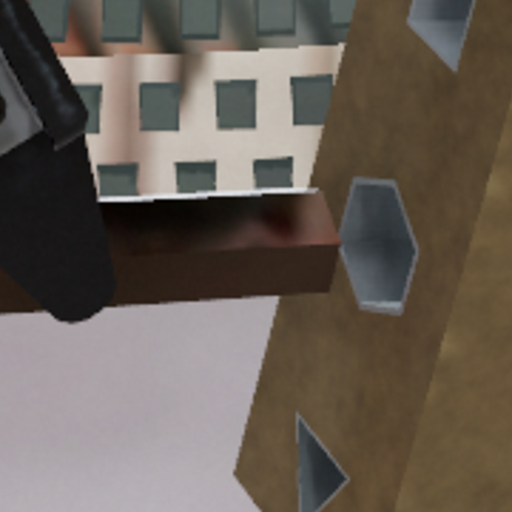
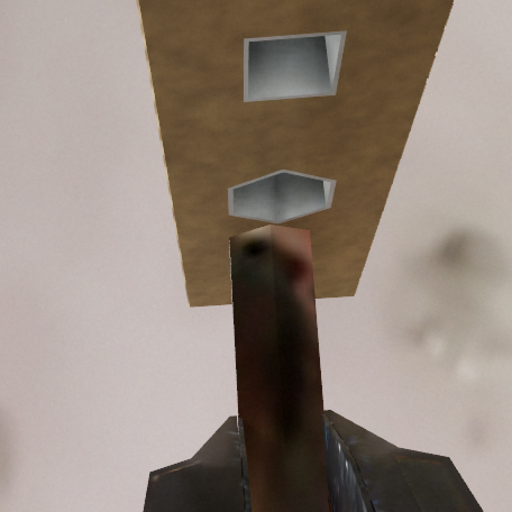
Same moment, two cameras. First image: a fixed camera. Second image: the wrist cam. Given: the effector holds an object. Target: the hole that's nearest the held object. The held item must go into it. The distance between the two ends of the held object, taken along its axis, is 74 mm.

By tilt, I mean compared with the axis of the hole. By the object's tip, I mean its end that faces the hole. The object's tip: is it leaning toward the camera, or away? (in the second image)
toward

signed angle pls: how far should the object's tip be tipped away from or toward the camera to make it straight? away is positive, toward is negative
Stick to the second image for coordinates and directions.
+2.0°

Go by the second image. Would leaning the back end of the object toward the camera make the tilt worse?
No

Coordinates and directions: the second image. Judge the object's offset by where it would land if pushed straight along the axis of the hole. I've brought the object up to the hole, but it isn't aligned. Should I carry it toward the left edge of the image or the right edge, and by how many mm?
The right edge, 2.7 mm

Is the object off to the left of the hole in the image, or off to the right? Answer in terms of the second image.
It's off to the left.

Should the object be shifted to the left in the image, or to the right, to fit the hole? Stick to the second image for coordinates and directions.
It should be shifted to the right.
